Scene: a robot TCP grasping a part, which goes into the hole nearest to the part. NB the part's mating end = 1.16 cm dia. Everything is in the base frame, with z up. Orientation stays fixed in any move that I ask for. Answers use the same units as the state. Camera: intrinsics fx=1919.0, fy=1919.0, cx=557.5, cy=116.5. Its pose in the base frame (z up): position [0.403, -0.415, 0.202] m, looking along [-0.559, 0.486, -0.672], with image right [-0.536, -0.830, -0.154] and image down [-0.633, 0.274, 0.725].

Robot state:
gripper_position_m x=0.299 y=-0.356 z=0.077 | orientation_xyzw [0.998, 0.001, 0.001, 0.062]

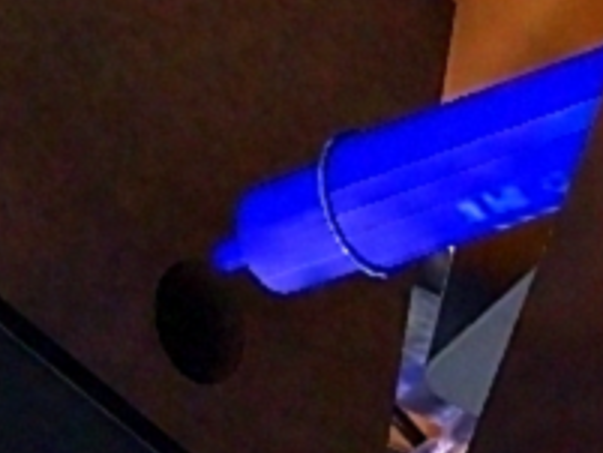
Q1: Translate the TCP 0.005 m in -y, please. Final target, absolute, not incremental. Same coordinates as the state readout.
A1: x=0.299 y=-0.361 z=0.077

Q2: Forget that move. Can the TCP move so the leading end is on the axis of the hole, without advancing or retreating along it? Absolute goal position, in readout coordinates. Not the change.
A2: x=0.292 y=-0.356 z=0.078
